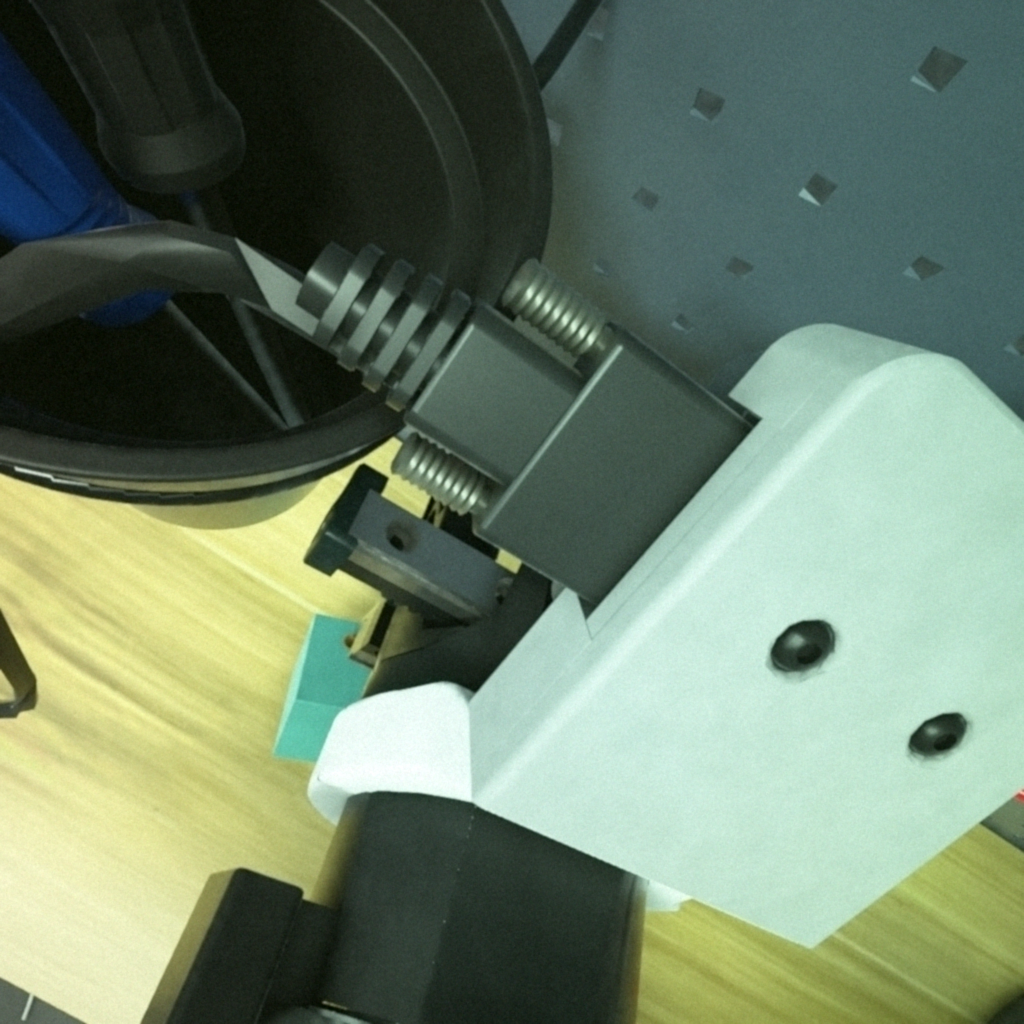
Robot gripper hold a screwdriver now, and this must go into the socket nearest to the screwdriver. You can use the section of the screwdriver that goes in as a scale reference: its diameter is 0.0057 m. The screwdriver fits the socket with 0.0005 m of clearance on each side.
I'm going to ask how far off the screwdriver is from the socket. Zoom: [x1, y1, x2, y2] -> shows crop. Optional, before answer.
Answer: [300, 580, 400, 680]
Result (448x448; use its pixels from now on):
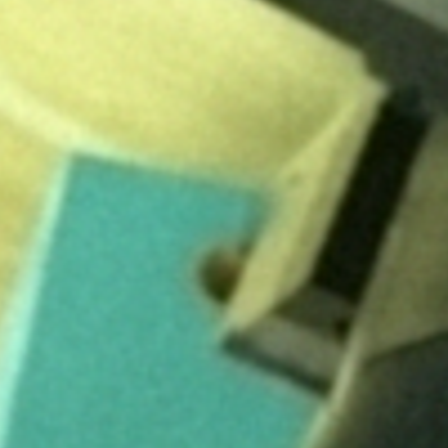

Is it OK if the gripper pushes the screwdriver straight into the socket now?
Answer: No. Tilt the screwdriver's rear end 12° to the left and 3° away from the viewer, pivoting on its leading end. Then push it straight in.

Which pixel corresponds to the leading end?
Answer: [242, 248]

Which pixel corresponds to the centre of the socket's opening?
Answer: [234, 277]

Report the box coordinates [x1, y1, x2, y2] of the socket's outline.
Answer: [198, 245, 269, 308]

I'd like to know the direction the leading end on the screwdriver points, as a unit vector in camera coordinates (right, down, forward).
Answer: [-0.58, 0.51, 0.64]

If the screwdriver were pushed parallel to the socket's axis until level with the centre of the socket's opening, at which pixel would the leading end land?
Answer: [232, 271]
